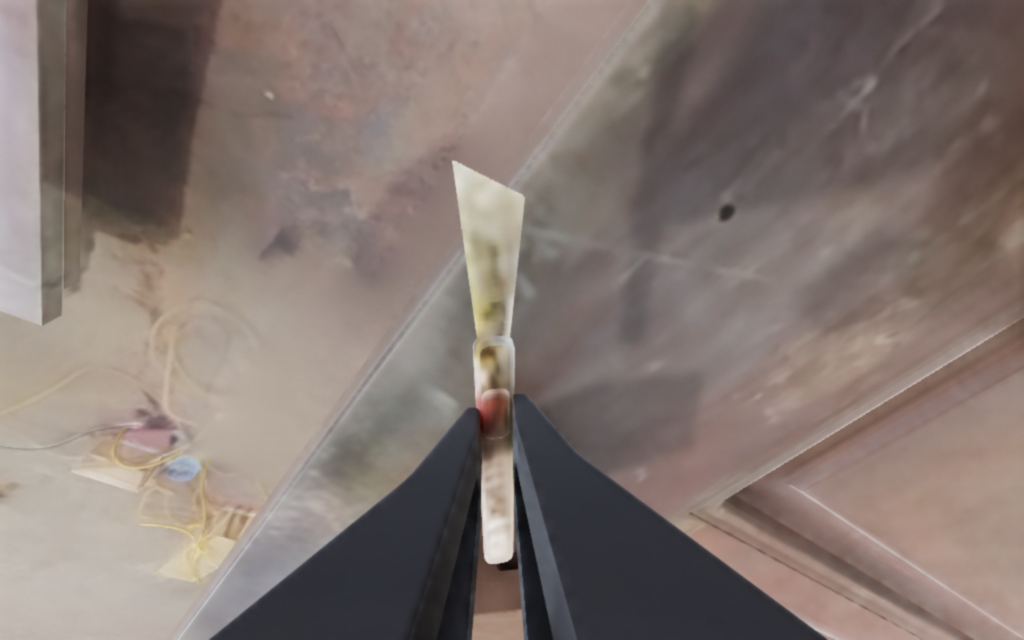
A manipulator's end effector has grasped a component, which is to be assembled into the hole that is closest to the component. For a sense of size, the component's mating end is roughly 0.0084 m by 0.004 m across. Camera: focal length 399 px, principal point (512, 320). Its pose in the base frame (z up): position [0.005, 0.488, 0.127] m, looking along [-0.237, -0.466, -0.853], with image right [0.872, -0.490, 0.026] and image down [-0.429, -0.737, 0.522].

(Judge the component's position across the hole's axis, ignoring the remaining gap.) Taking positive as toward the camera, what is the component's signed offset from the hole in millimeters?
+8.3 mm
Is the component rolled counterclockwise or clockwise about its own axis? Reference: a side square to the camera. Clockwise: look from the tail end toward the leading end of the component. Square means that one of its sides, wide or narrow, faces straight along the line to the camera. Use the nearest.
Counterclockwise
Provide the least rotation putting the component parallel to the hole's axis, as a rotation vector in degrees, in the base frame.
[3, -1, 8]
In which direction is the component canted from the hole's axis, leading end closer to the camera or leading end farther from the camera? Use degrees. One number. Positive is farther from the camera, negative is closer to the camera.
-1
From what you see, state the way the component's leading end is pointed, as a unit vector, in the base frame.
[-0.49, -0.87, 0.05]
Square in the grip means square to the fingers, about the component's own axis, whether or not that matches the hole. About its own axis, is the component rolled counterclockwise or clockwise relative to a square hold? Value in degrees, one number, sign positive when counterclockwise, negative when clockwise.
7
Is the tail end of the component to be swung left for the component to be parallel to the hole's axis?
Yes
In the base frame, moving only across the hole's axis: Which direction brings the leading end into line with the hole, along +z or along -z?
-z
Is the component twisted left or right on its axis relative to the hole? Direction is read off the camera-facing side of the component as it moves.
Right
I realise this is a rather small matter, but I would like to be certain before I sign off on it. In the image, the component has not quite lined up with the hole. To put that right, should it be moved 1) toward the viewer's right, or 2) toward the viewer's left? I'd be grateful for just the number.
1
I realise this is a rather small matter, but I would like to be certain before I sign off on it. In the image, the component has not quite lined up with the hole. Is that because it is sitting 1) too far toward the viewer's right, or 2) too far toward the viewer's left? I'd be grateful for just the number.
2
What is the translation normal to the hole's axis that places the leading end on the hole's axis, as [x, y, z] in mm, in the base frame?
[1.3, -0.5, -9.0]
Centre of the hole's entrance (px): (511, 560)
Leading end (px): (498, 558)
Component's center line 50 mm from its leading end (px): (495, 430)
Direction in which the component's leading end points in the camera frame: [0.00, 0.88, 0.48]
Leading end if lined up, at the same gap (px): (503, 527)
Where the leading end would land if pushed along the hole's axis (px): (507, 590)
